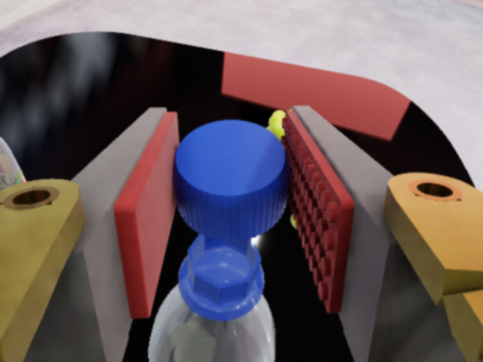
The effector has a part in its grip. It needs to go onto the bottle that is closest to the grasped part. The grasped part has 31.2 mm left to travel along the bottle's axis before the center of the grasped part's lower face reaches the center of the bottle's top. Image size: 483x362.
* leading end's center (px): (231, 195)
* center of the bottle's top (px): (224, 254)
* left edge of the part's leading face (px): (178, 192)
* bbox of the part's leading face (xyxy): [177, 158, 286, 241]
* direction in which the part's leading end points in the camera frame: [0.00, 0.68, 0.74]
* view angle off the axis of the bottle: 31°
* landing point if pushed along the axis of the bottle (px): (224, 254)
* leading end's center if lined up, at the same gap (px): (232, 195)

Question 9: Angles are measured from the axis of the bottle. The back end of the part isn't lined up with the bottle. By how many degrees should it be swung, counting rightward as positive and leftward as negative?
+6°
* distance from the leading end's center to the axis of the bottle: 0 mm
